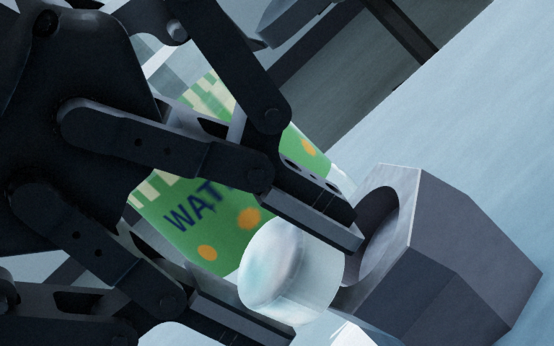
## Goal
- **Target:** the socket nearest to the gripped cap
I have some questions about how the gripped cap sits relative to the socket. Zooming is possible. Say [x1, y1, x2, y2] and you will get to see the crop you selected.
[190, 66, 470, 346]
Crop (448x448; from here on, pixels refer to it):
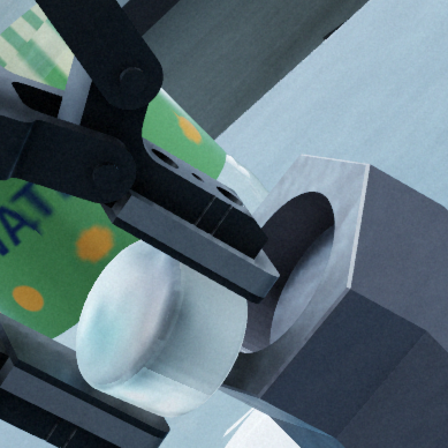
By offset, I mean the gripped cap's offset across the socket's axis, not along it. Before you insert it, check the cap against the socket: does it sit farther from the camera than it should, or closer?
Closer
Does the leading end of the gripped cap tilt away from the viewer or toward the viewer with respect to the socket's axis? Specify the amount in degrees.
8° away
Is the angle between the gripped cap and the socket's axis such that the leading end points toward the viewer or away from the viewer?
away
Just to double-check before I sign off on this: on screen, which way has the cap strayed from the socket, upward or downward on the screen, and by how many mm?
Downward, 20.3 mm
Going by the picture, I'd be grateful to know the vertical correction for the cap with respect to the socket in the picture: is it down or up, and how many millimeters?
Up, 20.3 mm
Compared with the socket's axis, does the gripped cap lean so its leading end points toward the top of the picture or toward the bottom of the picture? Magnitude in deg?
1° up
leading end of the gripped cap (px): [197, 343]
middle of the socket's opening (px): [279, 271]
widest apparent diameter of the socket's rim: 178 px
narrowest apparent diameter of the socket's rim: 79 px
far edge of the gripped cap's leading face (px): [159, 322]
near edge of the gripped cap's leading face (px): [236, 366]
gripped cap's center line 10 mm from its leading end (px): [158, 325]
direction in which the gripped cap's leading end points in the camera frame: [0.76, 0.39, 0.51]
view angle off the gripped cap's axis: 57°
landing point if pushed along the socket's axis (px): [246, 369]
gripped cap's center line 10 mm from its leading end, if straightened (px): [156, 322]
